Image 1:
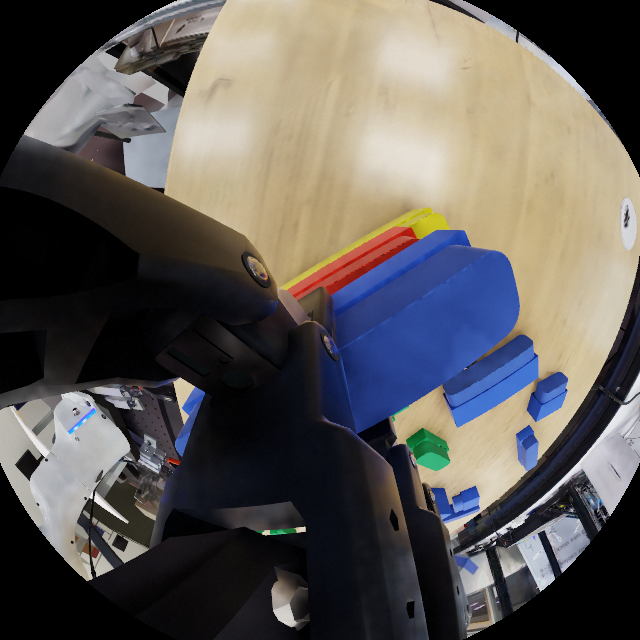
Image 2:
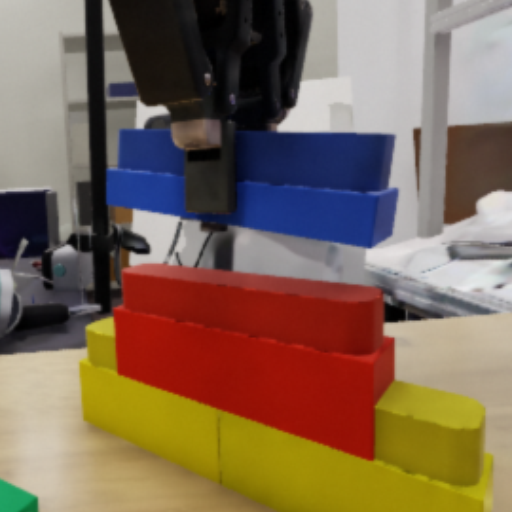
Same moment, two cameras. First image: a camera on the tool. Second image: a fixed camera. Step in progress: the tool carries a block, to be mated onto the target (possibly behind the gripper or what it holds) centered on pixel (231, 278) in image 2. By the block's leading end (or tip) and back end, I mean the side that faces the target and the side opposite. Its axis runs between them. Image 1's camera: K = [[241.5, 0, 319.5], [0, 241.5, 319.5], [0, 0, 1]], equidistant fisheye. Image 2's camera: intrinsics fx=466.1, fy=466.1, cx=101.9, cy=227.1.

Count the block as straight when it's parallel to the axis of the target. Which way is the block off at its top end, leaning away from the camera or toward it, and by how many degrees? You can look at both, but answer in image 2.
Toward the camera, 4°

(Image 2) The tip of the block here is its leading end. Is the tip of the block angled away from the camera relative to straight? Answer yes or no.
yes

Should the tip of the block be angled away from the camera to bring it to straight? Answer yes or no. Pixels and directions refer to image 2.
no

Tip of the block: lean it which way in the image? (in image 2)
Right
